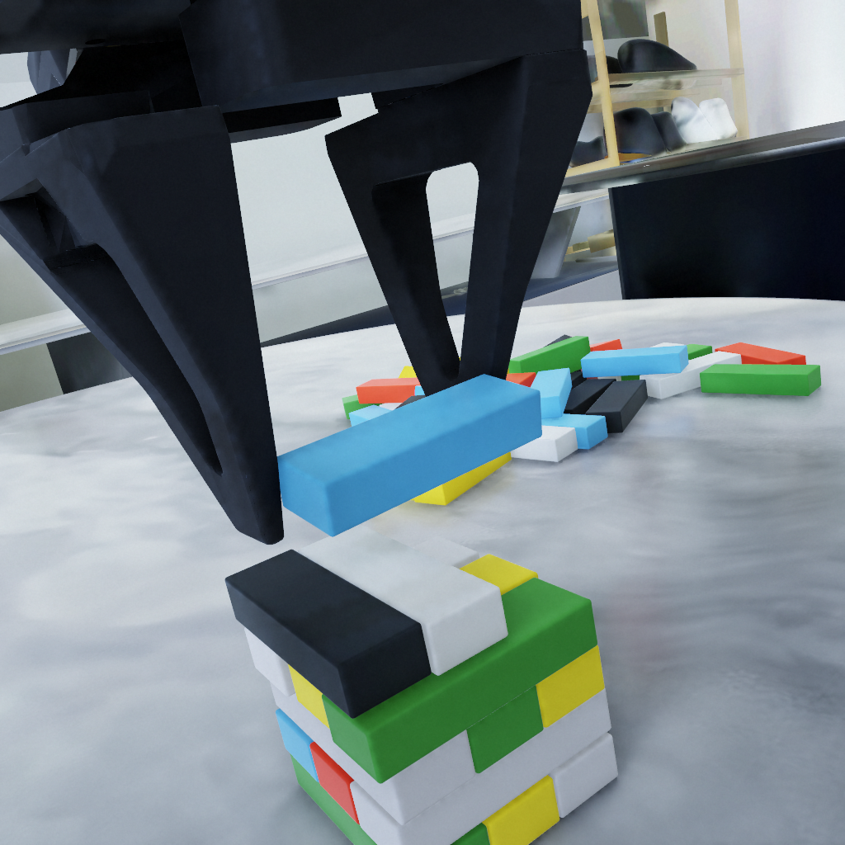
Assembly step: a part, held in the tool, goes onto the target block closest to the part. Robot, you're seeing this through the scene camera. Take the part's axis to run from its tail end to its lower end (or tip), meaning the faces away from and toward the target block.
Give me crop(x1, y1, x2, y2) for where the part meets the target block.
crop(250, 300, 610, 660)
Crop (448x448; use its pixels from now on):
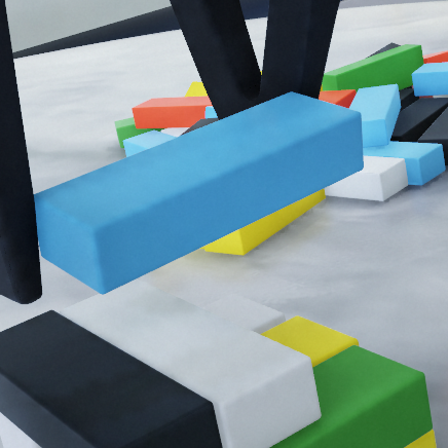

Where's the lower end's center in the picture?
(211, 211)

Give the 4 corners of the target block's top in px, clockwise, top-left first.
(207, 359), (296, 313), (361, 337), (268, 389)

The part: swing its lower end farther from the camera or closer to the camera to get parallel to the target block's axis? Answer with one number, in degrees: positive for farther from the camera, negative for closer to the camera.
-8

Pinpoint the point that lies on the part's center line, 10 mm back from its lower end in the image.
(204, 151)

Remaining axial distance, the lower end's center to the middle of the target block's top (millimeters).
29 mm

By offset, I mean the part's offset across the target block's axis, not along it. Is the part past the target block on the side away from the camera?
No

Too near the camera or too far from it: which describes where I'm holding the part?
Too near the camera.

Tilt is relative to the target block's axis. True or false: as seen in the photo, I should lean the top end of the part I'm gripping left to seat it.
True

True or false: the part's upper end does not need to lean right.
true

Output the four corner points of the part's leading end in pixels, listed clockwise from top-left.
(40, 258), (295, 145), (365, 170), (102, 297)

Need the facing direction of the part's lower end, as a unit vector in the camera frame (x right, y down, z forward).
[0.10, 0.91, 0.39]

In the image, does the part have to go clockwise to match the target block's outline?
Yes.

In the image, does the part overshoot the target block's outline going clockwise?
No.

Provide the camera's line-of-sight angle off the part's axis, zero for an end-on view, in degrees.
64°

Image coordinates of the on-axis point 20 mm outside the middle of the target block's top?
(262, 238)

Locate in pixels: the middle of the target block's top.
(283, 348)
